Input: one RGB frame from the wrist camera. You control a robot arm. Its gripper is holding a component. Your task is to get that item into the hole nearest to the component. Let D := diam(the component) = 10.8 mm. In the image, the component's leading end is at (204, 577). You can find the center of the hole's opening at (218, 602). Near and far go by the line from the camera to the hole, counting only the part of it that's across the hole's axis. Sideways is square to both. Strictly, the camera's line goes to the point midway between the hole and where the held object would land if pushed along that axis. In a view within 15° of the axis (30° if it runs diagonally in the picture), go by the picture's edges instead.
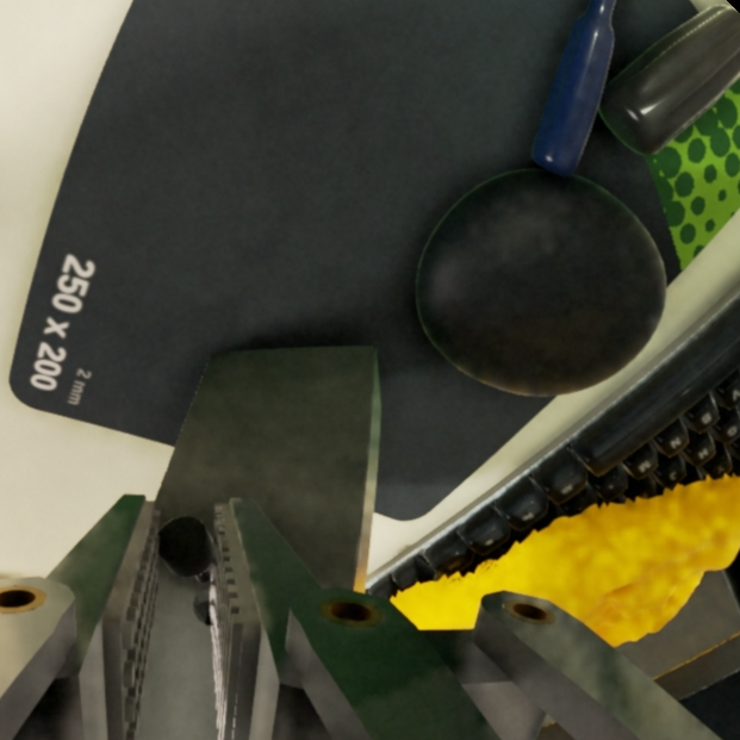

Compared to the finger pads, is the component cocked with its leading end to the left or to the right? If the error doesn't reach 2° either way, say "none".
Right
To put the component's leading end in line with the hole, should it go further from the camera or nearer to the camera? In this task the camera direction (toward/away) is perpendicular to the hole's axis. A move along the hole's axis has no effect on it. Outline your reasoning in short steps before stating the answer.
Leading end at (204, 577), hole at (218, 602)
Gap along the axis ≈ 4.1 mm
Pushed straight in, it lands at (210, 586)
Its miss has a component of 18.1 px further from the camera
Scale that way ≈ 3.75 px/mm
Offset = 18.1 / 3.75 = 4.8 mm
Answer: Nearer
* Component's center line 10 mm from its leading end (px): (189, 553)
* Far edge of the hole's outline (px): (207, 582)
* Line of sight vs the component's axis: 36°
